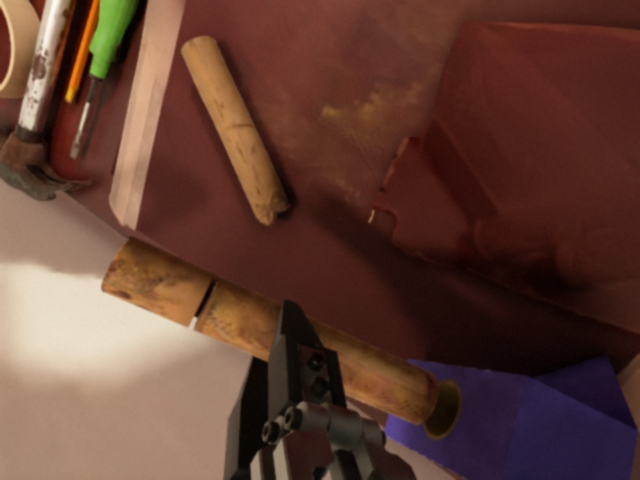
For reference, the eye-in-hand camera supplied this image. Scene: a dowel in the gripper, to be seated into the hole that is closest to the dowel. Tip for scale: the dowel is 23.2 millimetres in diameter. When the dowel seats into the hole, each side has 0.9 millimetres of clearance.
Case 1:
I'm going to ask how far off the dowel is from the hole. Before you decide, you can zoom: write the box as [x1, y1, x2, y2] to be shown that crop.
[300, 230, 550, 480]
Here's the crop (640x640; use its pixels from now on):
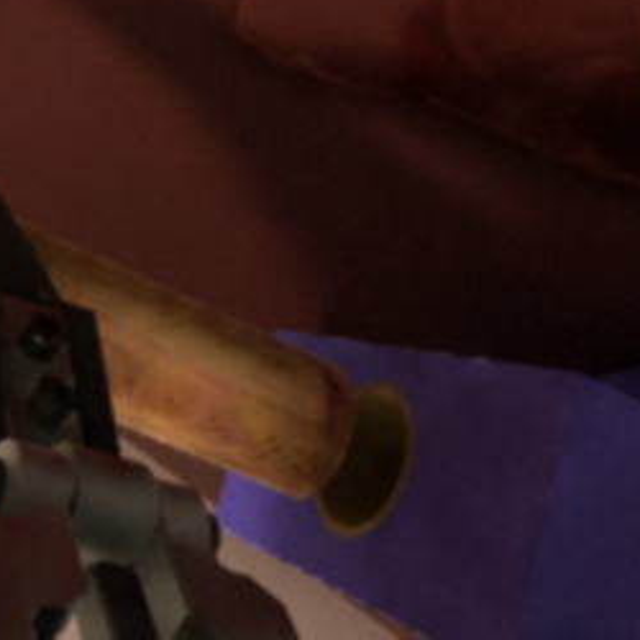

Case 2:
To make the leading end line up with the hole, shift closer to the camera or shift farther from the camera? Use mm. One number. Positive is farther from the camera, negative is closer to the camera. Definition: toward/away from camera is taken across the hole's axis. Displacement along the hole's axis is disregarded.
9.0

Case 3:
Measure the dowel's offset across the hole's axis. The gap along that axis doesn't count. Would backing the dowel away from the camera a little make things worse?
No

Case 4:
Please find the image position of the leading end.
(315, 430)

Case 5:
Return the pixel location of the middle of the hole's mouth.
(361, 457)

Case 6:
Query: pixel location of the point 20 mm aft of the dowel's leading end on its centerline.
(217, 387)

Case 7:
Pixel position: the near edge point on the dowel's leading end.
(351, 446)

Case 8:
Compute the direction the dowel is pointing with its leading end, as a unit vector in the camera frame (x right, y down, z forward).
[0.87, 0.44, 0.21]

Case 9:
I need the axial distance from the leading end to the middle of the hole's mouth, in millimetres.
16.1

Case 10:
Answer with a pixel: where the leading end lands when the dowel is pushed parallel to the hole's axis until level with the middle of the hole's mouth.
(391, 464)
